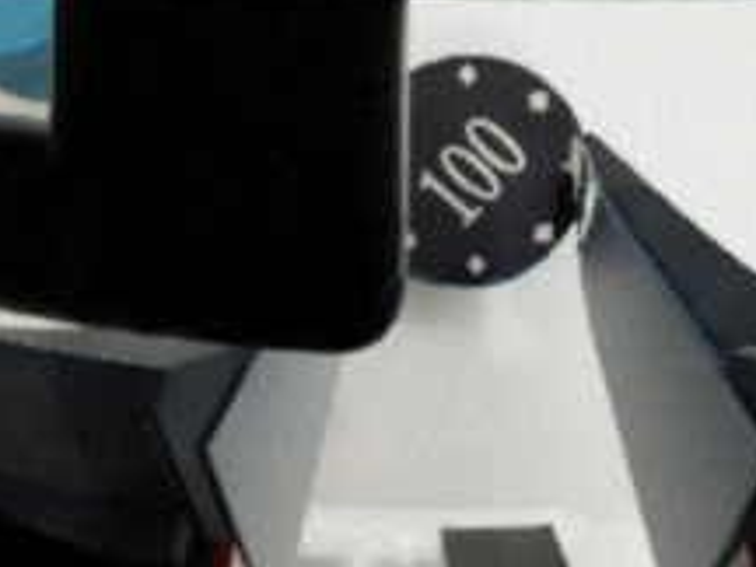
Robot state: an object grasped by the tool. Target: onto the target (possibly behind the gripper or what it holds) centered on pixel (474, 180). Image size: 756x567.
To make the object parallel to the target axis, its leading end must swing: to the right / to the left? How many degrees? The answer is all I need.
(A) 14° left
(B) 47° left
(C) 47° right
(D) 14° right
A
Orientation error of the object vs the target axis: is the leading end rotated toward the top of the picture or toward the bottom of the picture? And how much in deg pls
24° up
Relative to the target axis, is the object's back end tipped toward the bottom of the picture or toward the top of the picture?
down
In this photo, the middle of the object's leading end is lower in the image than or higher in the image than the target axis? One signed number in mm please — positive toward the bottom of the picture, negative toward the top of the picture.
0
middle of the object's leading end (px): (471, 168)
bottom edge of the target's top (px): (473, 288)
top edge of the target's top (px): (474, 77)
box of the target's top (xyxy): [368, 79, 572, 286]
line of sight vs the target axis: 21°
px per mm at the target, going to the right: 5.4
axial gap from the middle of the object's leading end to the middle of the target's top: 9 mm
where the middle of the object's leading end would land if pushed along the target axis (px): (454, 178)
